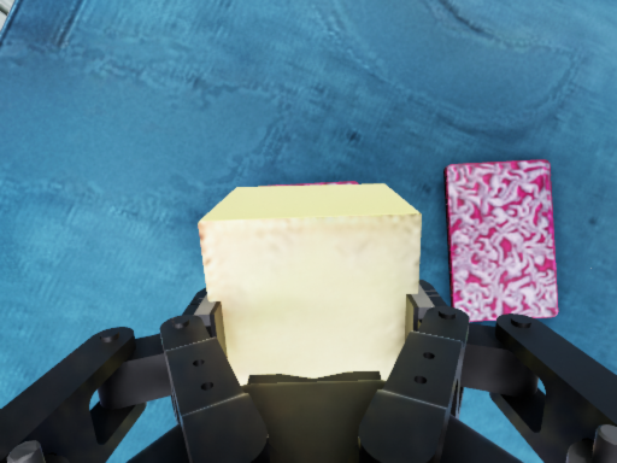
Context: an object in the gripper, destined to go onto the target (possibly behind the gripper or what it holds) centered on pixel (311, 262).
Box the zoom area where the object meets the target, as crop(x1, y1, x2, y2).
crop(160, 70, 500, 410)
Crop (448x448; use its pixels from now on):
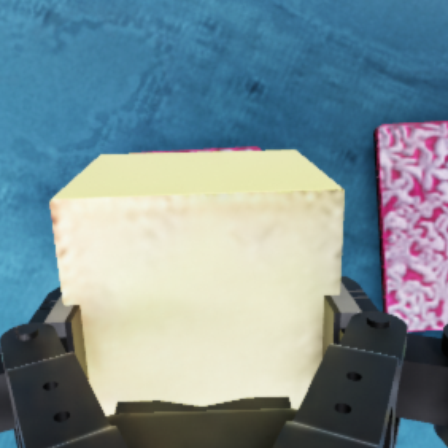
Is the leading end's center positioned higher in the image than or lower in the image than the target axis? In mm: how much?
3.9 mm higher
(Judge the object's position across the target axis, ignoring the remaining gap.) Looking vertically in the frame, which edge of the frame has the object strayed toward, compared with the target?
The top edge
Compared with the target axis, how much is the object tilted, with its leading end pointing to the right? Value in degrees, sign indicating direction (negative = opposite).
0.2
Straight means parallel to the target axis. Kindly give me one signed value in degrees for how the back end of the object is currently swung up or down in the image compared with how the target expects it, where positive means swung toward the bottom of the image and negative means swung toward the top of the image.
+16.5°
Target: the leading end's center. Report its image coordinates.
(202, 247)
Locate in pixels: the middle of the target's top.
(199, 254)
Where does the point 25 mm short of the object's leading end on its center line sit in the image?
(203, 272)
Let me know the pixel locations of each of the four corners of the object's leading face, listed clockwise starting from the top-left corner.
(99, 154), (297, 145), (295, 330), (117, 337)
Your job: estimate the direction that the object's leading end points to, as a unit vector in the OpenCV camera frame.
[0.00, -0.28, 0.96]
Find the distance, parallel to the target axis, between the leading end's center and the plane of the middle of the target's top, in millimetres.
Can't tell exactly when looking along the axis: about 7 to 30 mm. A side view would help.
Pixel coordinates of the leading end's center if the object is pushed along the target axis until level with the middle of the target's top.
(201, 244)
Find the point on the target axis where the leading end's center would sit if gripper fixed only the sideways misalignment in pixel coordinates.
(200, 257)
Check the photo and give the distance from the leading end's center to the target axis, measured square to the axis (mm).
4.0
